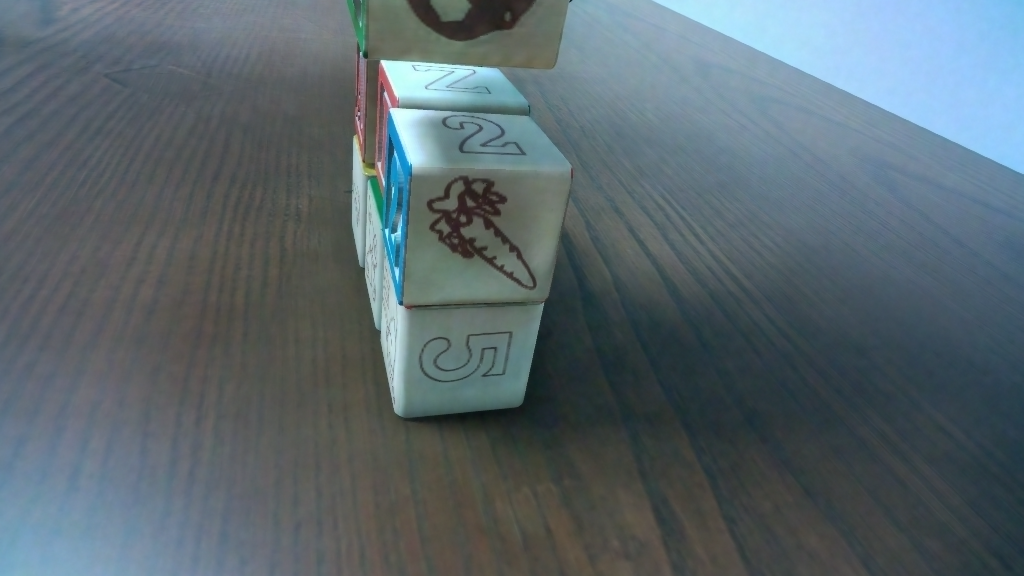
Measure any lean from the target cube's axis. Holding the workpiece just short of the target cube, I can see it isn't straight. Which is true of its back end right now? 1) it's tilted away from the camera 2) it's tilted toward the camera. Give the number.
2
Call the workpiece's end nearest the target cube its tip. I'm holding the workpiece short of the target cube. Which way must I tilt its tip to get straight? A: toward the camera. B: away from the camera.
A
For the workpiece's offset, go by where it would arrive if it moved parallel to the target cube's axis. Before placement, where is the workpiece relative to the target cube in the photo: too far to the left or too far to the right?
It's too far to the left.
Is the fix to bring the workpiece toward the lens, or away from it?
Away from the lens, 1.8 mm.
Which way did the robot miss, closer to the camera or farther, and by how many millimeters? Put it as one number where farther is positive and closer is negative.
-1.8 mm
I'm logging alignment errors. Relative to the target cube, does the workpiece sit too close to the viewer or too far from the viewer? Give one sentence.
It sits too close to the viewer.
